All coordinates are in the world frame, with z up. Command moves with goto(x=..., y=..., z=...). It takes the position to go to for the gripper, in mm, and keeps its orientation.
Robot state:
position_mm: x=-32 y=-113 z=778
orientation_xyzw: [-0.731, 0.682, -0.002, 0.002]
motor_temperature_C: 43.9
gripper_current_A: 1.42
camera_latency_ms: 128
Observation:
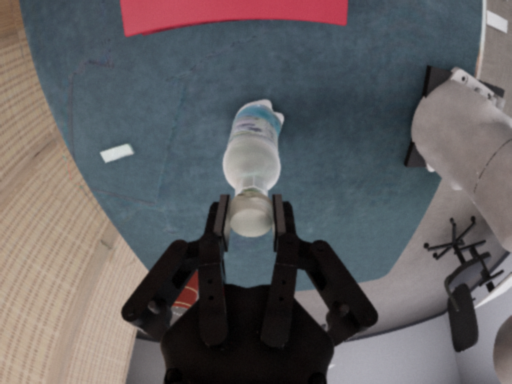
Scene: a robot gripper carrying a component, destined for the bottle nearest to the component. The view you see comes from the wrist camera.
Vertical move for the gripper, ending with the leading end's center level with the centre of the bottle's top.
goto(x=-32, y=-113, z=766)
